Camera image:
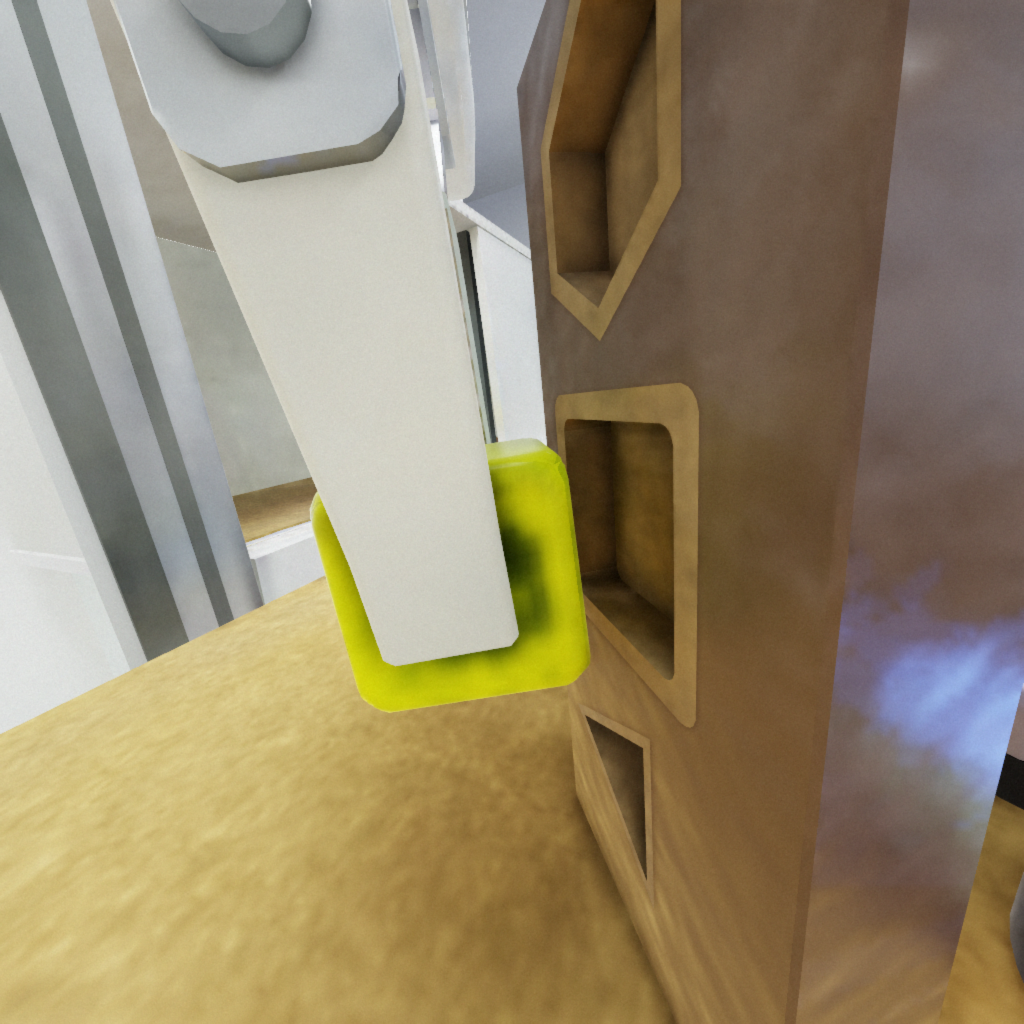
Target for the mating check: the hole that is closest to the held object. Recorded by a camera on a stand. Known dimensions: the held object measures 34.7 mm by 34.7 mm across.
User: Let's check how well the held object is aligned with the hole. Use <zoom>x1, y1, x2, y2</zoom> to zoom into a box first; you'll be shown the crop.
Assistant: <zoom>320, 270, 800, 750</zoom>
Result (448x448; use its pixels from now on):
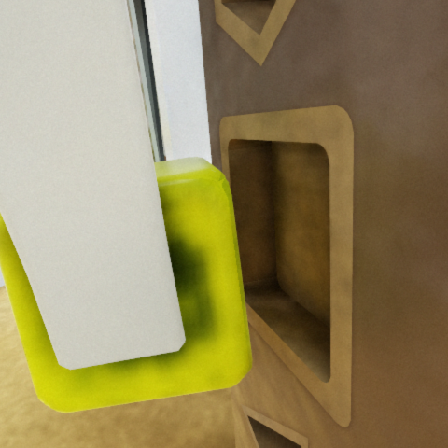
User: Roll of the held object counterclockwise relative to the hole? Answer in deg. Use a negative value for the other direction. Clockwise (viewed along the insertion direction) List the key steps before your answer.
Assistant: Across its leading end, its midline runs from (215, 160) to (238, 332)
Matched to the hole, that would run from (216, 161) to (238, 331)
So it's rolled about 1° counterclockwise
So: +1
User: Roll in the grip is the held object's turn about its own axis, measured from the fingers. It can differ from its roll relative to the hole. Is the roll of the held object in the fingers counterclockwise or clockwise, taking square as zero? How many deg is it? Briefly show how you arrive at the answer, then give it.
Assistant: Across its leading end, its midline runs from (215, 160) to (238, 332)
Square in the fingers, that would run from (216, 161) to (238, 330)
So it's rolled about 2° counterclockwise
So: 2 deg counterclockwise
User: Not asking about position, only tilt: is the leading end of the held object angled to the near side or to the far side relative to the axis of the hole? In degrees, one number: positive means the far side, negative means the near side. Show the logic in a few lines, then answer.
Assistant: If it were straight, the held object would be seen about 72° from end-on
It's seen about 84° from end-on
Its tail end leans 84 - 72 = 12° to the far side, so its leading end points to the near side
So: -12
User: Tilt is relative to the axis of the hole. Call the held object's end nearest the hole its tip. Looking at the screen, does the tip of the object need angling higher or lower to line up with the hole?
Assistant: Higher
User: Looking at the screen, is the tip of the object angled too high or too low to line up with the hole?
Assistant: Too low
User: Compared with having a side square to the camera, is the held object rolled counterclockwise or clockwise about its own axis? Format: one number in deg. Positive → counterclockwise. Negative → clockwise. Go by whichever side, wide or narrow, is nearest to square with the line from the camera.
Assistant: -19
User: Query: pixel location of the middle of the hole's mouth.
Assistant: (269, 242)
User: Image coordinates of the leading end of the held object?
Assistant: (228, 251)
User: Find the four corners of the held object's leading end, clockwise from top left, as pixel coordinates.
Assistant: (206, 155), (231, 170), (258, 388), (226, 296)
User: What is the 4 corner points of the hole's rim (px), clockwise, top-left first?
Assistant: (227, 138), (329, 143), (330, 391), (238, 294)
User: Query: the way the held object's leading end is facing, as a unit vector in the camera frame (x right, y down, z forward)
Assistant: [0.99, -0.16, -0.01]
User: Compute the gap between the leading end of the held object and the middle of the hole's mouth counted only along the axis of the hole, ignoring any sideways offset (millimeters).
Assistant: 8.5
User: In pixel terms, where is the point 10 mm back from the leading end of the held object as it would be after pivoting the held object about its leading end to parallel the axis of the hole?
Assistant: (176, 261)
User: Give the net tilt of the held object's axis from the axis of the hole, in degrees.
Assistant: 12
